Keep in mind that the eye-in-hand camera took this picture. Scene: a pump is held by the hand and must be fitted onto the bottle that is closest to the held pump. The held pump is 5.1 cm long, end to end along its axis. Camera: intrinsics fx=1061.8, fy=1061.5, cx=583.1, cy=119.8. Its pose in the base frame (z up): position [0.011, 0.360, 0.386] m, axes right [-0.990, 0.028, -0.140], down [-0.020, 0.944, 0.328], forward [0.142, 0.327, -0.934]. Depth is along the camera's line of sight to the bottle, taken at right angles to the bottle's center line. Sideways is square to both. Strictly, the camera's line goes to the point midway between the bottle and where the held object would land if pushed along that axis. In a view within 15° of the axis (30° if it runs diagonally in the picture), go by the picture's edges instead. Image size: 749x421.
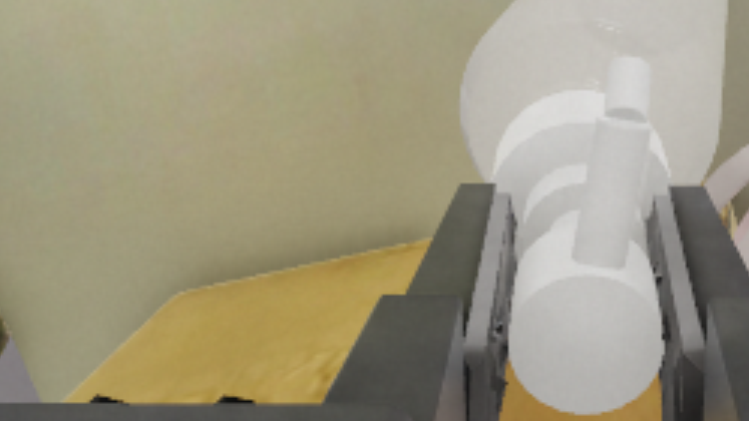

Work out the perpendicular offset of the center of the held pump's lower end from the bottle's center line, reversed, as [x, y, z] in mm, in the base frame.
[3.3, 2.4, 0.0]
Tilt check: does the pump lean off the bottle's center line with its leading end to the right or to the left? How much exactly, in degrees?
left, 7 degrees
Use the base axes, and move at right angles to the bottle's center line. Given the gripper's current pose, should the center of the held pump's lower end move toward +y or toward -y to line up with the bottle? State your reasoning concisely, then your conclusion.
Move to the right ≈ -2.2 mm, along [-0.93, 0.38, 0.00]
Move further from the camera ≈ 3.5 mm, along [0.38, 0.93, 0.00]
y: -2.2 × 0.38 + 3.5 × 0.93 = 2.4 mm
Final answer: +y
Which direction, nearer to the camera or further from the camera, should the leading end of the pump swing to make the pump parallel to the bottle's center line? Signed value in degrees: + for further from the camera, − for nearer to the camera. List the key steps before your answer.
Leading end at (580, 172)
50 mm back along its center line: (591, 328)
If it were straight, that would be at (509, 357)
The difference has a component of 53.8 px nearer to the camera
At about 8.6 px/mm, that's 53.8 / 8.6 = 6.3 mm
Its back end leans asin(6.3 / 50) = 7° that way, so its leading end points further from the camera
Final answer: -7
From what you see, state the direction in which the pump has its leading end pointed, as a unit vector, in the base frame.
[0.17, 0.07, -0.98]
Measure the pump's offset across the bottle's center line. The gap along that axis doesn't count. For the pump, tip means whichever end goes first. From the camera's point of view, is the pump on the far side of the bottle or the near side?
The near side
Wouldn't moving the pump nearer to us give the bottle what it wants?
No
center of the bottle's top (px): (576, 143)
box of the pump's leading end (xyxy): [494, 88, 666, 252]
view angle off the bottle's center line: 22 degrees
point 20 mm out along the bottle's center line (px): (556, 191)
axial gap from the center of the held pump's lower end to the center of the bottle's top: 18.2 mm
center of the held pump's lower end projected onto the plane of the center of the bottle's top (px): (596, 130)
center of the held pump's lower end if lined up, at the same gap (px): (558, 187)
